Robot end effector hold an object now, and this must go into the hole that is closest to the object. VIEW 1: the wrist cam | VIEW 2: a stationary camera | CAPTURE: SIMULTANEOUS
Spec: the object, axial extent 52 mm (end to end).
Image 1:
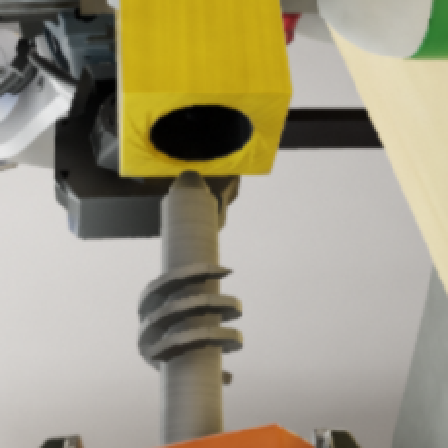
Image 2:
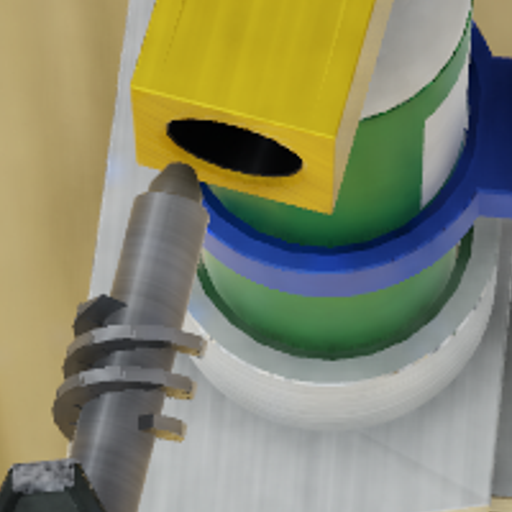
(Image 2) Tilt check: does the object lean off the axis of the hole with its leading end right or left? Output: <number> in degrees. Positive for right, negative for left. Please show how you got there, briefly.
Leading end at [182, 166]
30 mm back along its center line: [105, 474]
If it were straight, that would be at [86, 476]
The difference has a component of 17.6 px right
At about 11.43 px/mm, that's 17.6 / 11.43 = 1.5 mm
Its rear end leans asin(1.5 / 30) = 3° that way, so its leading end points left
Final answer: -3
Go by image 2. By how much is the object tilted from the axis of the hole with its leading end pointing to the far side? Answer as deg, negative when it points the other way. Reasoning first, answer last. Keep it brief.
If it were straight, the object would be seen about 72° from end-on
It's seen about 67° from end-on
Its rear end leans 72 - 67 = 5° to the near side, so its leading end points to the far side
Final answer: +5
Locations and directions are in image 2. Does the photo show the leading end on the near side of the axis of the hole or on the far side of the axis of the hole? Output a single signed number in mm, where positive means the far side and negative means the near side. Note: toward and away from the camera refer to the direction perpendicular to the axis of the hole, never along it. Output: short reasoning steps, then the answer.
Image 2: leading end at [182, 166], hole at [233, 151]
Image 1: leading end at [189, 174], hole at [200, 136]
Let g be the gap along the axis, d the offset away from image 2's camera, and s the offset to the right in image 2
s ≈ -4.0 mm
In image 2 it looks 2.6 mm out along the axis: 0.95 g + 0.32 d = 2.6
In image 1 it looks -1.9 mm across the axis (right is positive): 0.97 d + 0.25 s = -1.9
Solving: g = 3.0 mm, d = -0.9 mm
Final answer: -0.9
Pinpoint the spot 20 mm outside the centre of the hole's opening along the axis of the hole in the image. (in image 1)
[214, 284]
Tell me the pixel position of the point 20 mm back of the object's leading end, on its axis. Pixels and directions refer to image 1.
[190, 319]
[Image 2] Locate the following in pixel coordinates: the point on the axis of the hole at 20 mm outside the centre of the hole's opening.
[171, 354]
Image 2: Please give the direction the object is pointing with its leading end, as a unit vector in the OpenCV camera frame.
[0.22, -0.90, 0.37]
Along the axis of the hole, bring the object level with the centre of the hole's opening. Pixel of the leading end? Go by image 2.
[191, 135]
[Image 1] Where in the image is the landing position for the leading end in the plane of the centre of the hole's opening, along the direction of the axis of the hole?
[187, 153]
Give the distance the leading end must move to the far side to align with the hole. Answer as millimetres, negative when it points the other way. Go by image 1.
-3.7
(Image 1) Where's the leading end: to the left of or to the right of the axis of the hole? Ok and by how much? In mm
left, 1.8 mm
